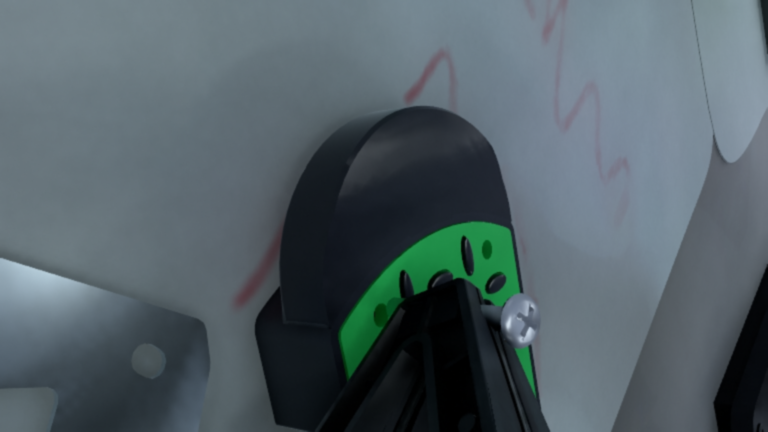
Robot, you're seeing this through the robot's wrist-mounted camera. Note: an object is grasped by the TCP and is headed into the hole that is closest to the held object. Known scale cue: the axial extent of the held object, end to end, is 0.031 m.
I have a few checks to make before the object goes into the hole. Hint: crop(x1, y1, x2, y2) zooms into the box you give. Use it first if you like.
crop(320, 140, 580, 400)
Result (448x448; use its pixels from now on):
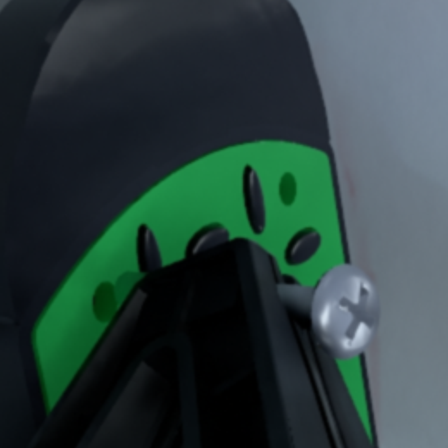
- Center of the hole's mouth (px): (105, 302)
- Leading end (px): (128, 289)
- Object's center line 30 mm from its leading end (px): (349, 312)
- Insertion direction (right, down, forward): [-0.78, 0.02, 0.62]
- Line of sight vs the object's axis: 38°
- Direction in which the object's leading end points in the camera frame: [-0.60, 0.04, 0.80]
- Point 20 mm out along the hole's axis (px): (271, 316)
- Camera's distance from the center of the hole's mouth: 13.7 cm
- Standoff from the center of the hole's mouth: 4 mm
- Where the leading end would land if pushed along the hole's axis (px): (101, 287)
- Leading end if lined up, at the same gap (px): (132, 304)

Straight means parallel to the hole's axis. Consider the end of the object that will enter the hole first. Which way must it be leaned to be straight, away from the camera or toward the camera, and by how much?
Toward the camera, 15°

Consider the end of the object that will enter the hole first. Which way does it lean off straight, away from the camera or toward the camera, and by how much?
Away from the camera, 15°

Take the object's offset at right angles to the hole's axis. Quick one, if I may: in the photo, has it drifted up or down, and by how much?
Up, 1 mm

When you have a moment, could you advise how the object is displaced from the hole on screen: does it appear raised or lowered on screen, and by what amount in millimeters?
Raised, 1 mm

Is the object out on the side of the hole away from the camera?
No

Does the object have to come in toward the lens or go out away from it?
out

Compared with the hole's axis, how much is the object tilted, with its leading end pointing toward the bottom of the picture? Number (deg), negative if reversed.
-1
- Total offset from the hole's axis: 2 mm
